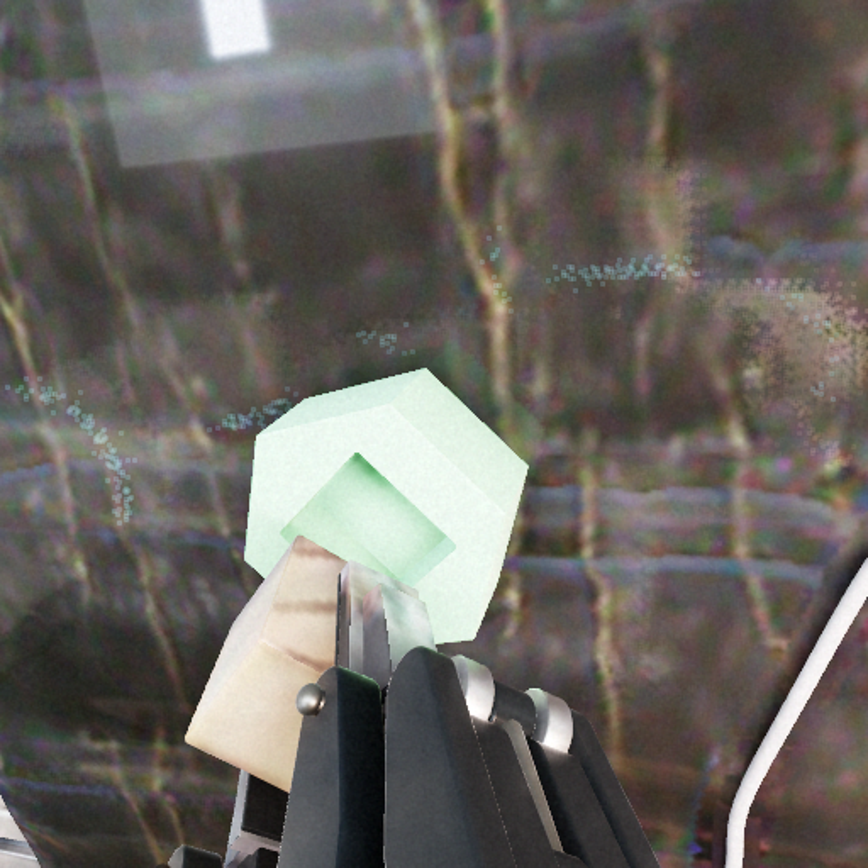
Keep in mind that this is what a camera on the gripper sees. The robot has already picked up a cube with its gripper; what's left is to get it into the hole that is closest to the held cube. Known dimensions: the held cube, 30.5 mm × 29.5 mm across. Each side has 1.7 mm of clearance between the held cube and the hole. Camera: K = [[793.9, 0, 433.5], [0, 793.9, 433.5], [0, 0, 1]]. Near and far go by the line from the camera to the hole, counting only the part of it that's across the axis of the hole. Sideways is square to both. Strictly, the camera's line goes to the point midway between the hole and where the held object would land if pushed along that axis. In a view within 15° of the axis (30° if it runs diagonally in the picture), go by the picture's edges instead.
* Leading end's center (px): [322, 611]
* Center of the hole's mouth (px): [365, 539]
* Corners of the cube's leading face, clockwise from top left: [298, 531], [415, 598], [343, 683], [232, 623]
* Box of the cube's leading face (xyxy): [232, 531, 415, 683]
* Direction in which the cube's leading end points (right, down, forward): [0.05, -0.44, 0.90]
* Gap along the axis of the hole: 22.9 mm
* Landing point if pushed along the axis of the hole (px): [360, 559]
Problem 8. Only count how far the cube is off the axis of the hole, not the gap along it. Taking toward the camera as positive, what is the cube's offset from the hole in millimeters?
-5.6 mm
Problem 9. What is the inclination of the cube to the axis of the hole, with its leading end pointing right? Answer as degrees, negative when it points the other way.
-14
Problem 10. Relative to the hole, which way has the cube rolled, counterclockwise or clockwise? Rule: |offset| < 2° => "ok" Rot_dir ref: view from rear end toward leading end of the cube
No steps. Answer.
Counterclockwise
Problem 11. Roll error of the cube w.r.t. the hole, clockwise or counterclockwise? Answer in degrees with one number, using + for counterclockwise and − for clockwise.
6
